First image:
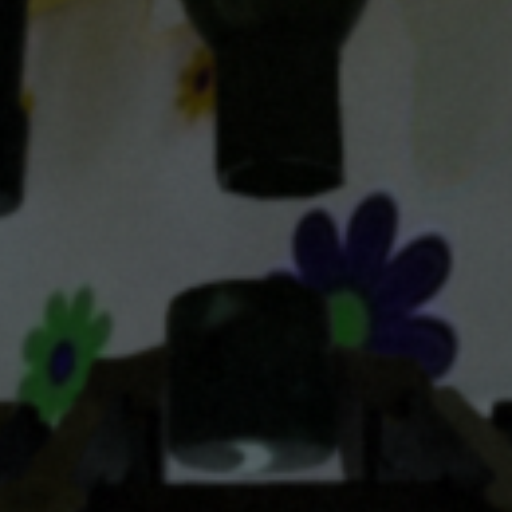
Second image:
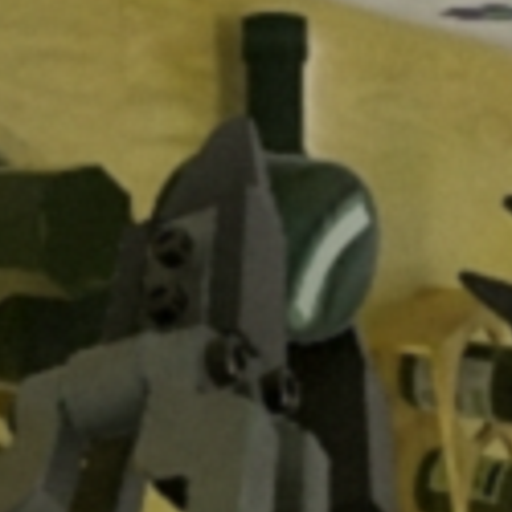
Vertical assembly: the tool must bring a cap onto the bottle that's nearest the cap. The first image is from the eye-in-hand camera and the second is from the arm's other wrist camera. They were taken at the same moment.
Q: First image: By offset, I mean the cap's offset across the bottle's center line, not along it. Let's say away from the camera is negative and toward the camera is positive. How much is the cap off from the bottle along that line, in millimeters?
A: -6.1 mm
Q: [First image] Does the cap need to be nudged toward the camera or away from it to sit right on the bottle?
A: Toward it
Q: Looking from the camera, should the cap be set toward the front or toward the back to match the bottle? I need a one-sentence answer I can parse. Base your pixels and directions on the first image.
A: It should be set toward the front.
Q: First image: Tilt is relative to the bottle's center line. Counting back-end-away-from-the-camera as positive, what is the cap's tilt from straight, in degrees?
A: -7 degrees
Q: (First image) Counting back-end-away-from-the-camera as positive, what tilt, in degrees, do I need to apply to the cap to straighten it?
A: 7 degrees
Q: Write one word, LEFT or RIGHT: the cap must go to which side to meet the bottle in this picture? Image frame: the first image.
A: RIGHT
